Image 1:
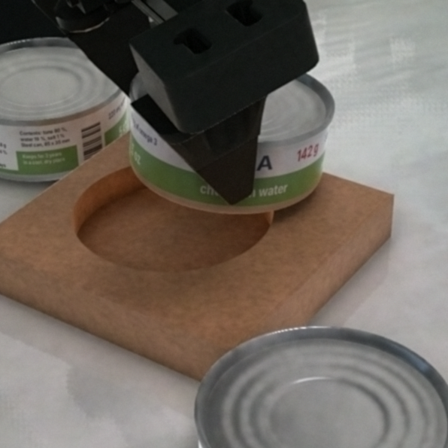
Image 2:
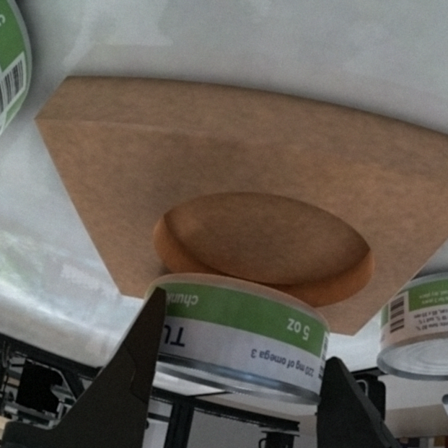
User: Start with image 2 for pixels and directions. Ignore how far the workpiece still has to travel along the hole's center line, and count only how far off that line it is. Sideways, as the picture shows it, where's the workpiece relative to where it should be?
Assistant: Too far left

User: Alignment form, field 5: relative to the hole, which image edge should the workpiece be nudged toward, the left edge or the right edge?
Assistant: Right edge

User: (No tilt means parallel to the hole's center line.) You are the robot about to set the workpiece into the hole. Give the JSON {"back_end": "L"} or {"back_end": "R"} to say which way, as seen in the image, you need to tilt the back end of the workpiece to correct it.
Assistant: {"back_end": "R"}

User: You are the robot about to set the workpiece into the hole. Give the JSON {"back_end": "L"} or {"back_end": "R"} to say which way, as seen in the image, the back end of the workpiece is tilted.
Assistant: {"back_end": "L"}

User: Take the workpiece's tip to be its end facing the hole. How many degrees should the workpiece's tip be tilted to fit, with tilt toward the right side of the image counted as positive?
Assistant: -3°

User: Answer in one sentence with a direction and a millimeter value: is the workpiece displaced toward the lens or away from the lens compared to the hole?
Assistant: It is displaced 31.3 mm away from the lens.

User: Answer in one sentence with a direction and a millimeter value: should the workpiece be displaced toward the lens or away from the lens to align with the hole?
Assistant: It should be displaced 31.3 mm toward the lens.

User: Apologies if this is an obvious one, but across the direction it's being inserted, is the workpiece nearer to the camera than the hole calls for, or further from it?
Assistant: further

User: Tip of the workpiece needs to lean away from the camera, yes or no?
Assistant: Yes
